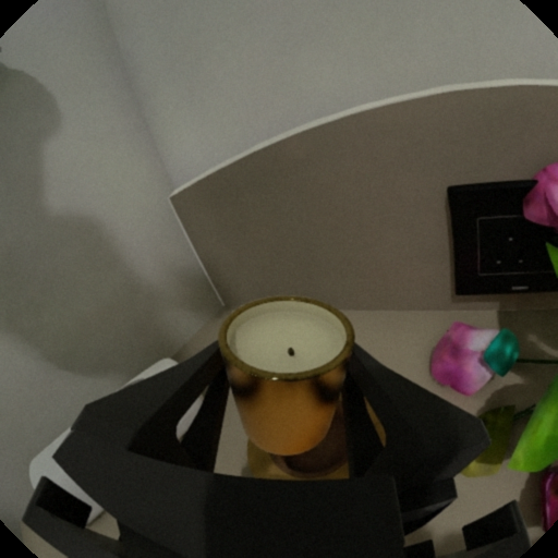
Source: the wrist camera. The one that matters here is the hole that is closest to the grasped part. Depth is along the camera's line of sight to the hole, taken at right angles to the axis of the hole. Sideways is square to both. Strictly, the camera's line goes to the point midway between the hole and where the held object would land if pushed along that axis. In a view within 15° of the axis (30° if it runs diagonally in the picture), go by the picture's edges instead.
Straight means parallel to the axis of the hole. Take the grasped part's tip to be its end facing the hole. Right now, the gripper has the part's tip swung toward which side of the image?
Left

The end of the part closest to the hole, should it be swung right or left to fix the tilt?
It should be swung right.

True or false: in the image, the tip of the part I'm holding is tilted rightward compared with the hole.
False

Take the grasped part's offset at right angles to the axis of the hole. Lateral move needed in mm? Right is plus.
7.2 mm

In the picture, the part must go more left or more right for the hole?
More right

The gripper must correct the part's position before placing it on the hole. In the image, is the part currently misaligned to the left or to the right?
To the left
